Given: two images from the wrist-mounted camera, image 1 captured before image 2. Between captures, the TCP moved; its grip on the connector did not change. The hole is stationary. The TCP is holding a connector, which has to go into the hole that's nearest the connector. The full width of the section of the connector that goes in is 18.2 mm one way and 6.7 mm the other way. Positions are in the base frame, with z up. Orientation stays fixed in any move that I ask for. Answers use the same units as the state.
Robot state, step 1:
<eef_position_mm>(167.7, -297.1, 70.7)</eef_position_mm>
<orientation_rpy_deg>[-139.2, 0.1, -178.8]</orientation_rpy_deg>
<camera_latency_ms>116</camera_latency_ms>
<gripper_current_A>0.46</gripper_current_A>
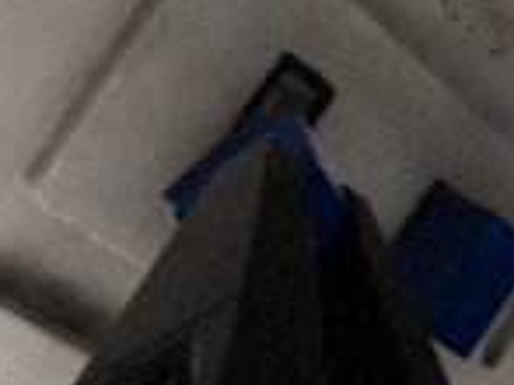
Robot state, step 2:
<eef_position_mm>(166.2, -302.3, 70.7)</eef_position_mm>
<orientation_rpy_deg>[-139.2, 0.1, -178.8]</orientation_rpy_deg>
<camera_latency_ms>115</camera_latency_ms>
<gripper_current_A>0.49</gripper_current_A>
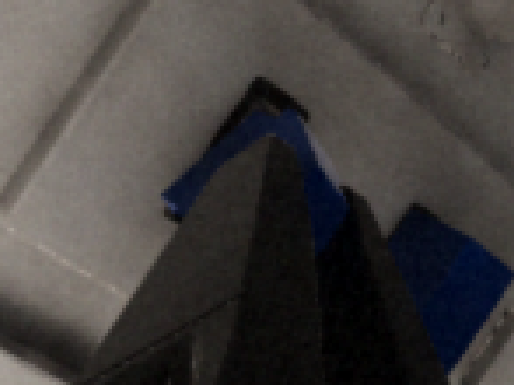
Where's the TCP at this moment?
(166.2, -302.3, 70.7)
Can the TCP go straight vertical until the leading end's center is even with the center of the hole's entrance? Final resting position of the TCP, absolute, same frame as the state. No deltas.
(166.2, -302.3, 68.0)
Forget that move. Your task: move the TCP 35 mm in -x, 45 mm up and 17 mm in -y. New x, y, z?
(131.2, -319.3, 115.7)
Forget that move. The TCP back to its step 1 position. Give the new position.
(167.7, -297.1, 70.7)
